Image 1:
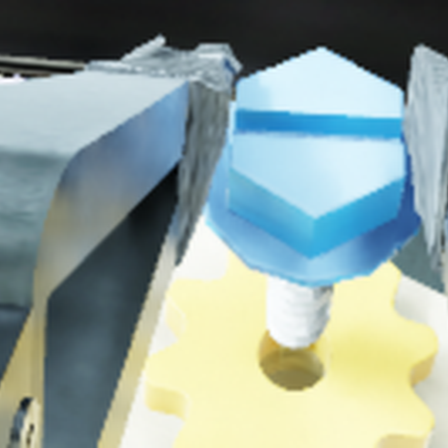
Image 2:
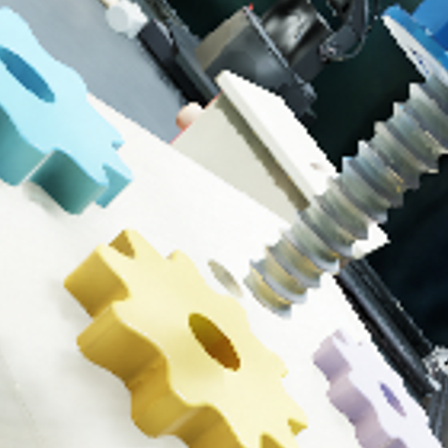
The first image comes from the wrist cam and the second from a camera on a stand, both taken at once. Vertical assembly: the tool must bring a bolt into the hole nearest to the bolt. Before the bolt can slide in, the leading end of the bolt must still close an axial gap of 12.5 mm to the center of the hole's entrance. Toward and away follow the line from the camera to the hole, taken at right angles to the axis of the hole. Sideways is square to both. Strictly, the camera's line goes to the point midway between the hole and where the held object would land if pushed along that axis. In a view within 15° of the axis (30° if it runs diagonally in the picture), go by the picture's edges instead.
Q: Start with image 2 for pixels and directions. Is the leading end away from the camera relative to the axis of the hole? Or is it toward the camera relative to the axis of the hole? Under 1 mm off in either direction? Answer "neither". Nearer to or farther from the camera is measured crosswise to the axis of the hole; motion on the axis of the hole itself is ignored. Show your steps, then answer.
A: Image 2: leading end at (264, 300), hole at (215, 341)
Image 1: leading end at (298, 315), hole at (294, 353)
Let g be the gap along the axis, d the offset away from image 2's camera, and s the offset downward in image 2
s ≈ 0.2 mm
In image 2 it looks 11.8 mm out along the axis: 0.93 g + 0.36 d = 11.8
In image 1 it looks -0.5 mm across the axis (right is positive): -0.98 d - 0.18 s = -0.5
Solving: g = 12.5 mm, d = 0.5 mm
Answer: neither
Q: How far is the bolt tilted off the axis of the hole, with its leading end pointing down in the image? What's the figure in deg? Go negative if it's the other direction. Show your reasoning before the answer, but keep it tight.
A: Leading end at (264, 300)
30 mm back along its center line: (382, 176)
If it were straight, that would be at (393, 190)
The difference has a component of 17.2 px up in the image
At about 6.01 px/mm, that's 17.2 / 6.01 = 2.9 mm
Its rear end leans asin(2.9 / 30) = 6° that way, so its leading end points down in the image
Answer: 6
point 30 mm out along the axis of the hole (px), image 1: (310, 258)
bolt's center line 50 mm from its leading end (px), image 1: (315, 159)
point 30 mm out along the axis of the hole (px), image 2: (336, 237)
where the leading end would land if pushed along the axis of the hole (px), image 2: (216, 341)
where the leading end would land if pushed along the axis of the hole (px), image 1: (292, 352)
